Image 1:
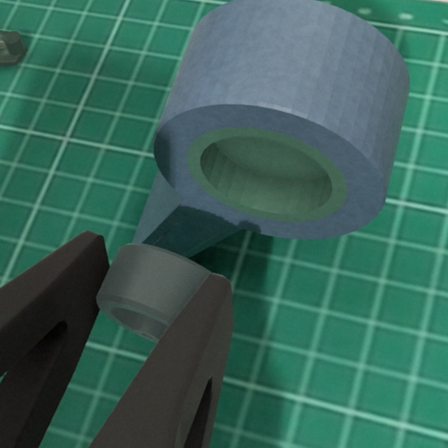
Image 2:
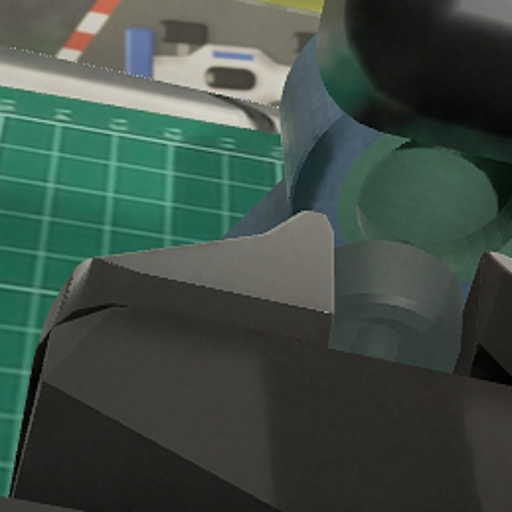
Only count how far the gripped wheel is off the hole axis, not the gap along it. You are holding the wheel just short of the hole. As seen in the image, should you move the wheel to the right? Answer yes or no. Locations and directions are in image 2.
Yes
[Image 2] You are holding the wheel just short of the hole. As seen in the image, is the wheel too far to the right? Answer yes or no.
No
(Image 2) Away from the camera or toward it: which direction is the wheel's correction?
Away from the camera.
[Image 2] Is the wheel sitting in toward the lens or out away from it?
in
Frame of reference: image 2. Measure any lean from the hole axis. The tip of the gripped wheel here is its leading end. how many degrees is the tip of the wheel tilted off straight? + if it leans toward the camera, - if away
+4°
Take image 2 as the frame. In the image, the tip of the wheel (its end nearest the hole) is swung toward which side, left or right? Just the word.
right
